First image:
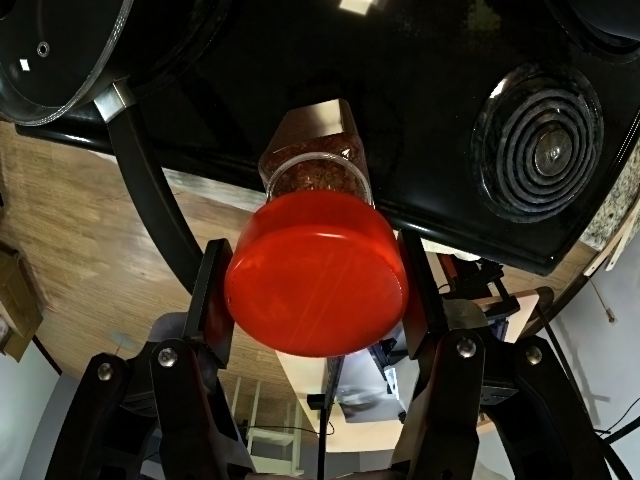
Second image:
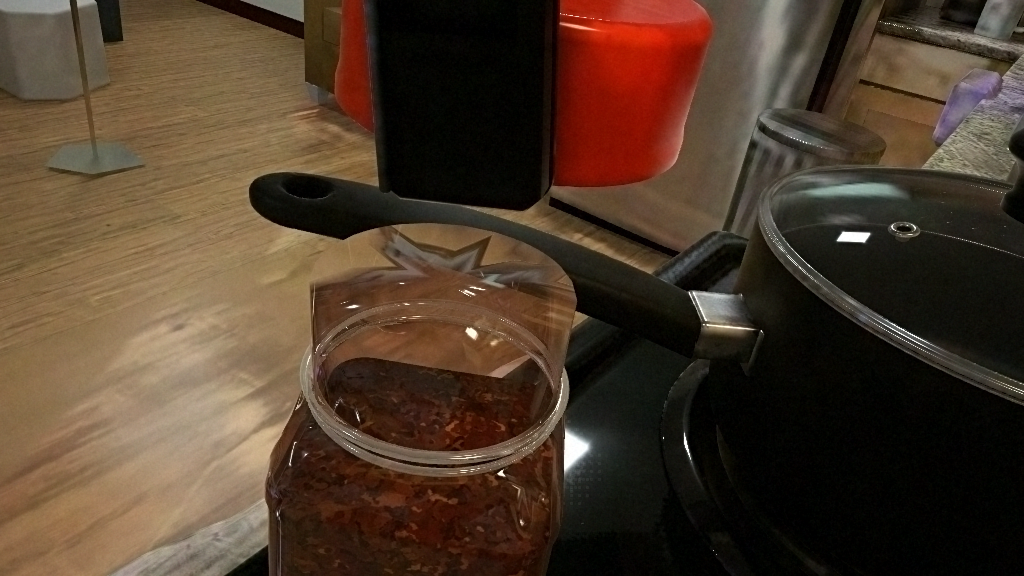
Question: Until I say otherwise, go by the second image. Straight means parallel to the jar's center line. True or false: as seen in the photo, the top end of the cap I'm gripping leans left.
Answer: False

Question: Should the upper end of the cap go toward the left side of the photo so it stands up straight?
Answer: Yes

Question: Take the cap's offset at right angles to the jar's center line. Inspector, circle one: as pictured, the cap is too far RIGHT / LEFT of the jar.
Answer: Right

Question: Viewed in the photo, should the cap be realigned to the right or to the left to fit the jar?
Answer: Left

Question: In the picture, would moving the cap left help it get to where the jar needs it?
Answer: Yes

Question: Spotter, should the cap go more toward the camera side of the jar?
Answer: No
